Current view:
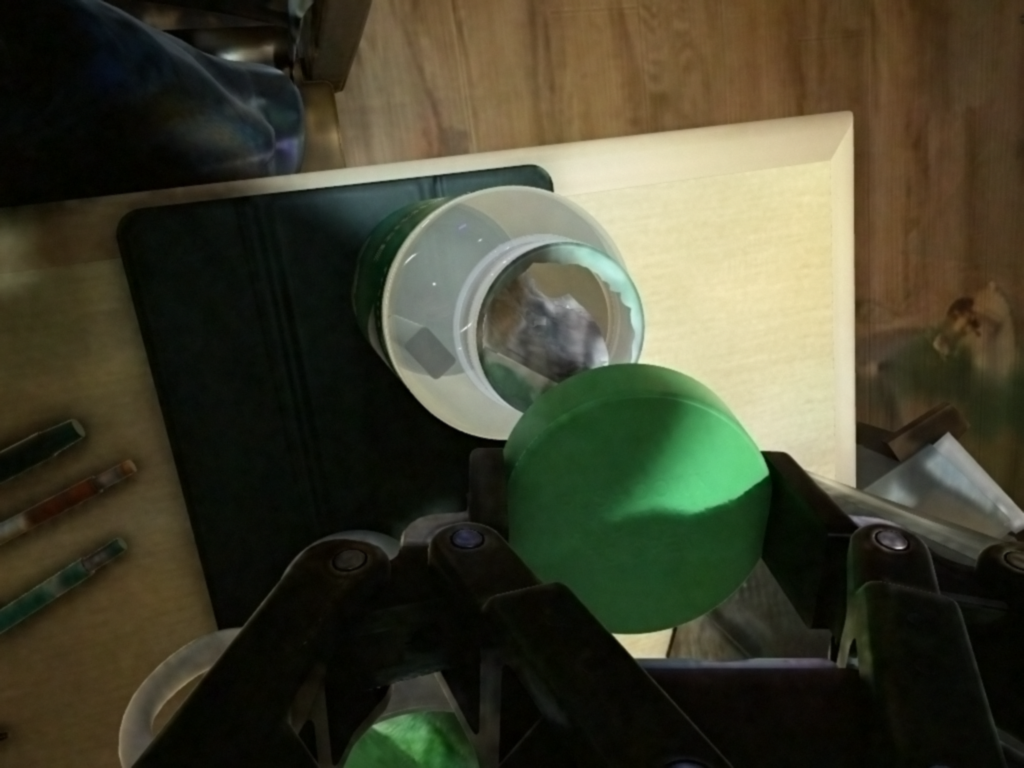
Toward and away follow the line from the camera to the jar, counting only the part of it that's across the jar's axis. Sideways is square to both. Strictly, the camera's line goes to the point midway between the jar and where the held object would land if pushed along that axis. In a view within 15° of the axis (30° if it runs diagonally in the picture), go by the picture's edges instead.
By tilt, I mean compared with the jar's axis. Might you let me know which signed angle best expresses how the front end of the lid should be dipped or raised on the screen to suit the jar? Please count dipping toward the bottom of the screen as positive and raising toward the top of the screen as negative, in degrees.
+14°

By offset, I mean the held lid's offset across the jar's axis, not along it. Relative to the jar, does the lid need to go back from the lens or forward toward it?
Forward toward the lens, 19 mm.

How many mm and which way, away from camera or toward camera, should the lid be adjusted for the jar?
19 mm toward the camera.

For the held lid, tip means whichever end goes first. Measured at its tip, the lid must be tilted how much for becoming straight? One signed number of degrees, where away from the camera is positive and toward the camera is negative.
-12°

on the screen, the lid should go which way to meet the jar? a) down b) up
b

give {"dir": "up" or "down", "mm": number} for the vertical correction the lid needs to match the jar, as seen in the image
{"dir": "up", "mm": 26}

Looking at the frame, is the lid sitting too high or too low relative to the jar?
Too low
